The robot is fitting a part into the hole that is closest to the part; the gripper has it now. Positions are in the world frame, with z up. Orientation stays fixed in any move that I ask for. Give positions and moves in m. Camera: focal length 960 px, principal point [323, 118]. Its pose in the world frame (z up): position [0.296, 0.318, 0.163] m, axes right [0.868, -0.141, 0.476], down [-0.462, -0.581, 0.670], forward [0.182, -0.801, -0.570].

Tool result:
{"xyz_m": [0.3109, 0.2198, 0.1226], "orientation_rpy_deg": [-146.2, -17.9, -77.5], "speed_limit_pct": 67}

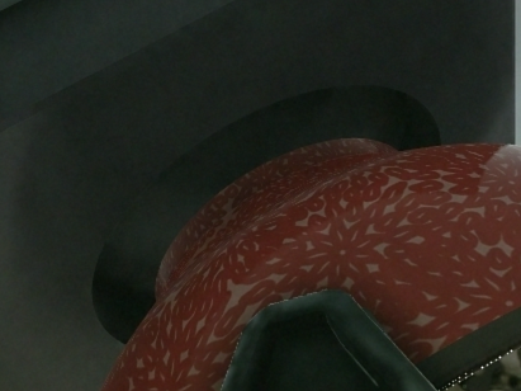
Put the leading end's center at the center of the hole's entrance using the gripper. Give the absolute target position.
[0.3107, 0.2155, 0.1171]
